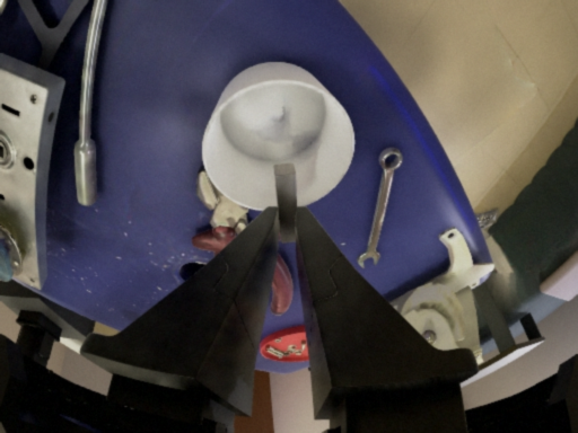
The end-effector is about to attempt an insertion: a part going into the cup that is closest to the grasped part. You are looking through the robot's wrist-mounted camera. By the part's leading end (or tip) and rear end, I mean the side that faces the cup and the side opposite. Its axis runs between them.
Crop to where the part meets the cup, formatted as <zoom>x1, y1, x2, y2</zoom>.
<zoom>200, 10, 450, 260</zoom>
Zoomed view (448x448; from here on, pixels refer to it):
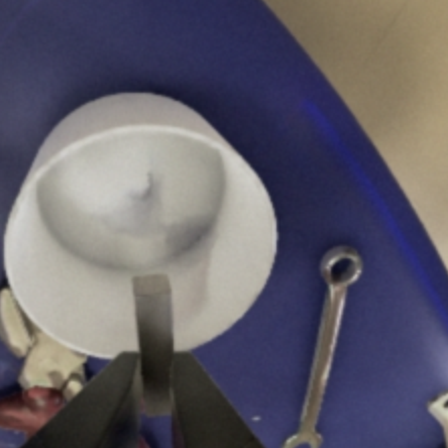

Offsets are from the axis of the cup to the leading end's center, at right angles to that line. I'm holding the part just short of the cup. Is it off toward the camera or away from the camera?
It's off away from the camera.

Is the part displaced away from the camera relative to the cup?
Yes

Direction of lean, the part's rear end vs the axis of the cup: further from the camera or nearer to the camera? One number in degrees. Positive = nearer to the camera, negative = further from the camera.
1

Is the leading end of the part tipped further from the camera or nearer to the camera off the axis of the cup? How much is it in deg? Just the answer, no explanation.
1° further
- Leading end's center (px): [153, 340]
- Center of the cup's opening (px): [142, 259]
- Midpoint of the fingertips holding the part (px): [161, 363]
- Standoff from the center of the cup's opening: 24.1 mm
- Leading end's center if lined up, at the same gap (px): [151, 319]
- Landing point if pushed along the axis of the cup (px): [144, 277]
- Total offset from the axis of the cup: 5.4 mm
